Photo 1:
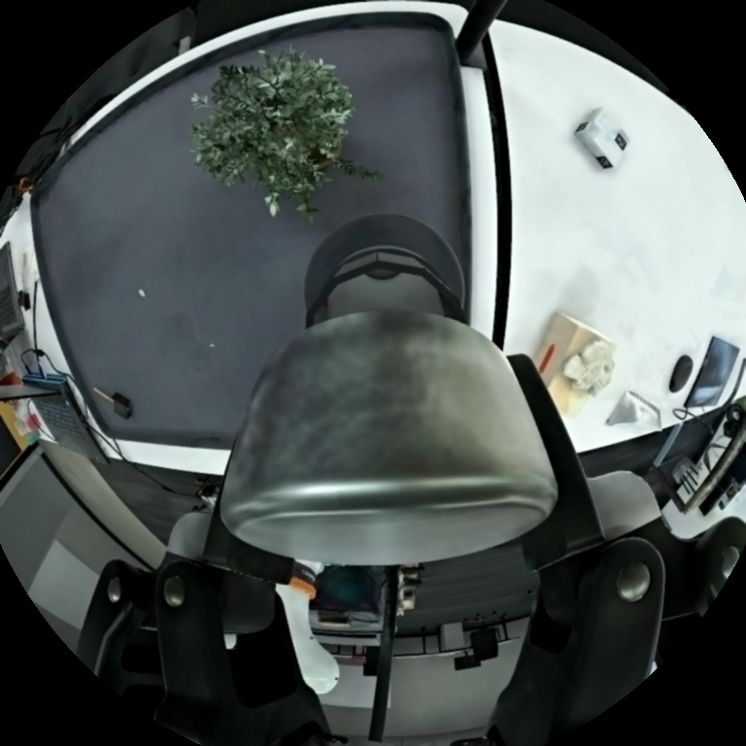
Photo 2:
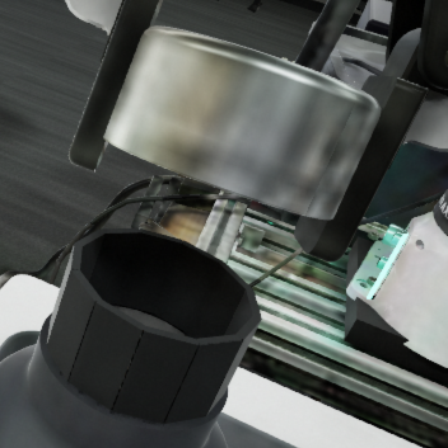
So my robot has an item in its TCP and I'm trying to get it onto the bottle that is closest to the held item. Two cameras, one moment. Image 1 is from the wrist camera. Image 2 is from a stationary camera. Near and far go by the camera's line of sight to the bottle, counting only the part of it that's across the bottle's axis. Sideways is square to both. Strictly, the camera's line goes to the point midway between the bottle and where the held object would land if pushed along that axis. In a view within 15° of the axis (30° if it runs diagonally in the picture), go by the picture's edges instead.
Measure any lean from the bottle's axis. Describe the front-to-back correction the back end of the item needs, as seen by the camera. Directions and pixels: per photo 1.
Leaning toward the camera
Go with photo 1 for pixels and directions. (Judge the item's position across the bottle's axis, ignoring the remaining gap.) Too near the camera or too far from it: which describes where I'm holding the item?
Too far from it.
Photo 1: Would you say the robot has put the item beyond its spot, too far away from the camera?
Yes
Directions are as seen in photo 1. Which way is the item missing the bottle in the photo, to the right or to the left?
It's missing it to the left.
